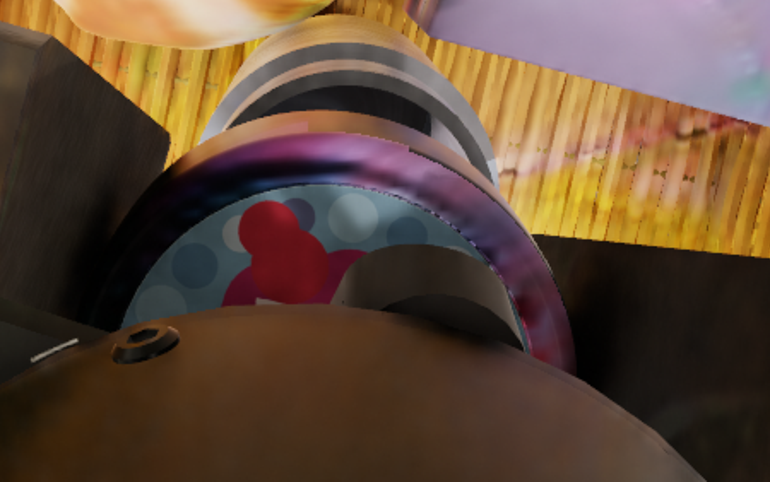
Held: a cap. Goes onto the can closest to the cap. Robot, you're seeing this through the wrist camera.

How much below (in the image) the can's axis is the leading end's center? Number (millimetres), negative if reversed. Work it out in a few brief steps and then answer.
Leading end at [321, 335], can at [346, 219]
Gap along the axis ≈ 31.1 mm
Pushed straight on, it lands at [320, 259]
Its miss has a component of 39.6 px down in the image
Scale that way ≈ 7.37 px/mm
Offset = 39.6 / 7.37 = 5.4 mm
So: 5.4
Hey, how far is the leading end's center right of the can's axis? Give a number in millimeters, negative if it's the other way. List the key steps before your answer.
Leading end at [321, 335], can at [346, 219]
Gap along the axis ≈ 31.1 mm
Pushed straight on, it lands at [320, 259]
Its miss has a component of 26.1 px left
Scale that way ≈ 7.55 px/mm
Offset = 26.1 / 7.55 = 3.5 mm
So: -3.5
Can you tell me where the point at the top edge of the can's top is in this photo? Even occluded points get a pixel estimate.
[347, 68]
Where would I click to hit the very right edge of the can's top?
[499, 220]
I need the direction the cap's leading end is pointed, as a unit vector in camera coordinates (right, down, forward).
[0.01, -0.10, 0.99]
